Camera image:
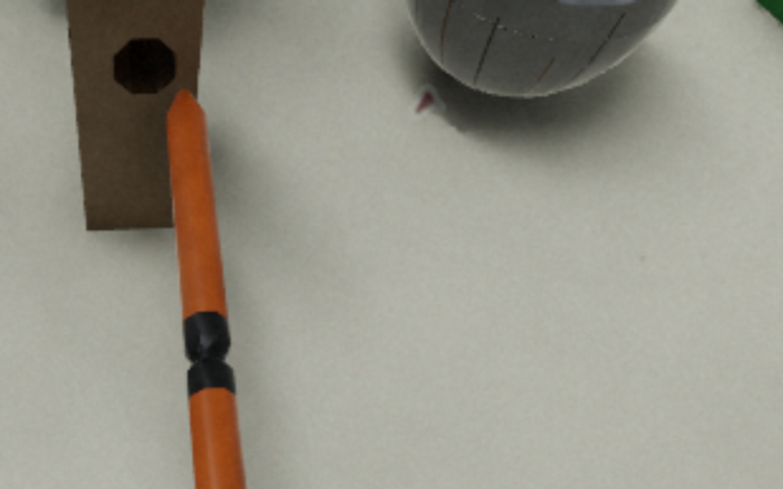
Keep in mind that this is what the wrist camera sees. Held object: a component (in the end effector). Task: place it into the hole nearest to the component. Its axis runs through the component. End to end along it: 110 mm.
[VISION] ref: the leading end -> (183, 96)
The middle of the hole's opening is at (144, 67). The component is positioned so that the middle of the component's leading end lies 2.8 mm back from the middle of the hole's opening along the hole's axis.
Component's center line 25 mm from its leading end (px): (193, 205)
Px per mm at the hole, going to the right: 6.0
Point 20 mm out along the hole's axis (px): (152, 159)
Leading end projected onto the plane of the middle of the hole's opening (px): (182, 84)
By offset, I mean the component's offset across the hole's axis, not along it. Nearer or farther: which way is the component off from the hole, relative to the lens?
Farther
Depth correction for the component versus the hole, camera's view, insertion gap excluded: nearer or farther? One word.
nearer
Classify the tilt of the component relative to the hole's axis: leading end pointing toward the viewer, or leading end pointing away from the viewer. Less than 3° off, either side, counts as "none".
Away
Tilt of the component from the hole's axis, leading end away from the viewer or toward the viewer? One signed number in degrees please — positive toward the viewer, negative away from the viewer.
-4
